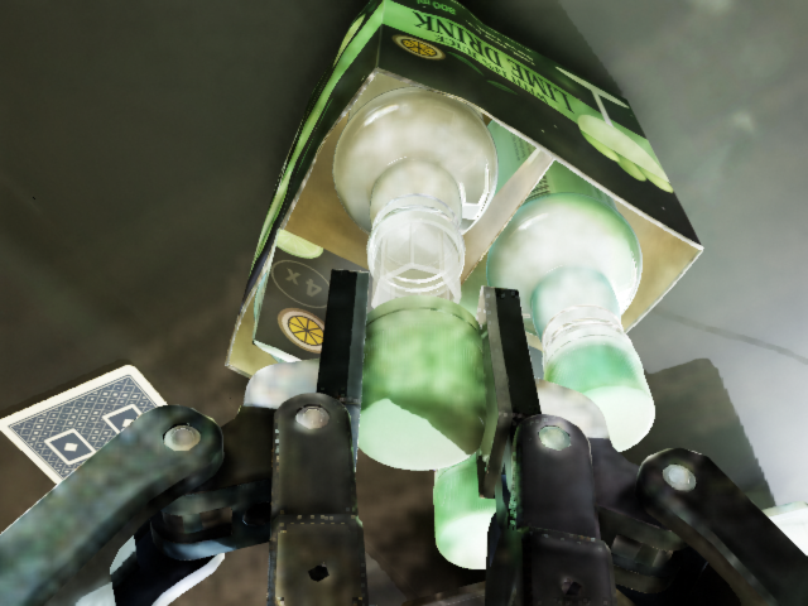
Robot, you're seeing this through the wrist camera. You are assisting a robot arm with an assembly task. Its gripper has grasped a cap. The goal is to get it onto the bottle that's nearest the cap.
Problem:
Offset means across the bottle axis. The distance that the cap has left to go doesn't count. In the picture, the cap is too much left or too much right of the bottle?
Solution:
Too much right

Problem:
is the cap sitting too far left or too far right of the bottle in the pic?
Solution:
too far right

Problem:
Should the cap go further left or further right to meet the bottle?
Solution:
left

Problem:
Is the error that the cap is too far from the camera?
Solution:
No

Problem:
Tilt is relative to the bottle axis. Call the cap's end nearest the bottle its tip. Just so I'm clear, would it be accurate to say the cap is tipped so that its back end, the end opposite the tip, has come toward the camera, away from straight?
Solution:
No

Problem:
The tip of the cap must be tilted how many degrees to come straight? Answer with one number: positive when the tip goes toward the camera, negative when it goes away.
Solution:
-10°
